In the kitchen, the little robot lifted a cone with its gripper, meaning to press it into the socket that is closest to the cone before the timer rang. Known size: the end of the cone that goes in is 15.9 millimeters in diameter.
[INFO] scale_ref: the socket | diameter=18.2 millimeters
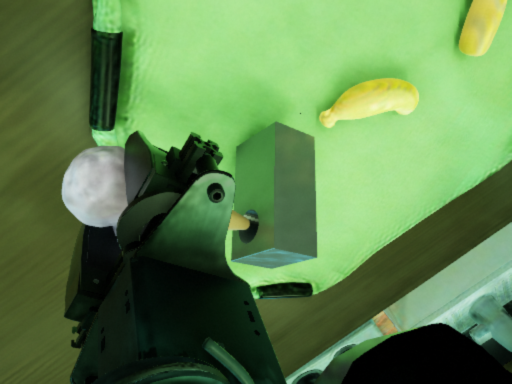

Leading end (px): (248, 224)
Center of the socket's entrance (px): (248, 226)
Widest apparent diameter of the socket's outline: 35 px
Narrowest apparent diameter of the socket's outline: 19 px
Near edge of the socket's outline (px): (258, 228)
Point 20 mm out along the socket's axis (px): (215, 218)
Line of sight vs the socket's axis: 57.0°
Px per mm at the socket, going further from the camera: 1.0
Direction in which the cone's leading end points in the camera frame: [0.78, 0.25, 0.58]
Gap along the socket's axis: 2.5 mm
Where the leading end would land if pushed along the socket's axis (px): (252, 225)
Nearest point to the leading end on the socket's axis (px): (244, 225)
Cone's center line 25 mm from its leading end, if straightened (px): (206, 214)
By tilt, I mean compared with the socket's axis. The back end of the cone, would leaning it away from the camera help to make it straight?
Yes
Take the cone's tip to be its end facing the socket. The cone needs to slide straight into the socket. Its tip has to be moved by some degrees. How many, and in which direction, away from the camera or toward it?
2.6 degrees, toward the camera.
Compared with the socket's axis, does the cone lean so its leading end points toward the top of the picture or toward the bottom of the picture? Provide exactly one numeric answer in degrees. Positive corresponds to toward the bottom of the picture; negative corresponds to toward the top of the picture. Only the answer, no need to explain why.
1.3
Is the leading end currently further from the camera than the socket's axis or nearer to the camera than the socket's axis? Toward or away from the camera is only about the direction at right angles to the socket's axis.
Nearer
